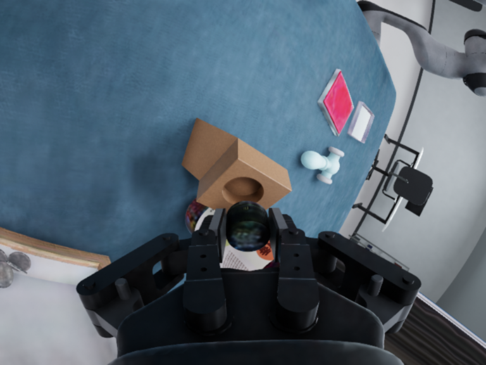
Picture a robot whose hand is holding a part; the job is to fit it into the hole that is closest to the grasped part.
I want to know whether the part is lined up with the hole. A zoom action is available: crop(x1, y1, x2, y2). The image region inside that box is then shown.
crop(210, 150, 330, 270)
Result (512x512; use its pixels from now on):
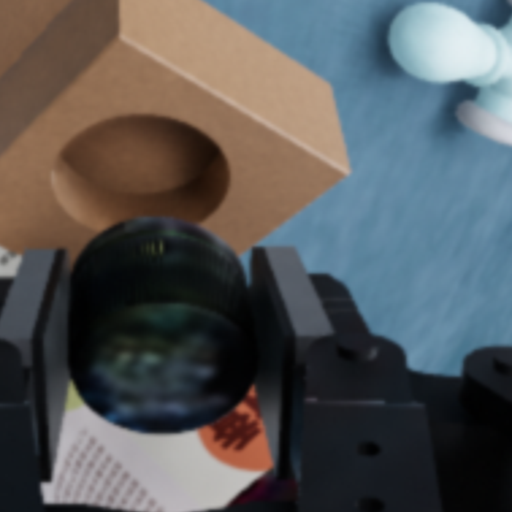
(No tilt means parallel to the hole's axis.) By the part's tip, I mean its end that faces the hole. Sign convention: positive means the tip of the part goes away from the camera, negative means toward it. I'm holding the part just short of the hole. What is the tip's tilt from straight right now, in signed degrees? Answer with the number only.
12
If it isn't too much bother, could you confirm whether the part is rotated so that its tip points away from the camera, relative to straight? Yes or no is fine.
Yes
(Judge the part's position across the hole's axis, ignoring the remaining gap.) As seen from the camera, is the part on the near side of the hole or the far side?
near
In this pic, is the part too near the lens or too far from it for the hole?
Too near
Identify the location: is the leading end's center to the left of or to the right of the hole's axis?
Right
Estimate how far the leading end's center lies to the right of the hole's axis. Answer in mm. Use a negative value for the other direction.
+2.3
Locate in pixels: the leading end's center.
[158, 285]
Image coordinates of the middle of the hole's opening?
[141, 180]
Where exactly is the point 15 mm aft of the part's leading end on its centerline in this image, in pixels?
[162, 350]
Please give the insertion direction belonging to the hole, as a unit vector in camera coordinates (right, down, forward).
[-0.02, -0.71, 0.71]
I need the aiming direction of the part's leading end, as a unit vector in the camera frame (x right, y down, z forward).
[-0.03, -0.55, 0.83]
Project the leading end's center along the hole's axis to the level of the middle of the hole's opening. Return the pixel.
[153, 167]
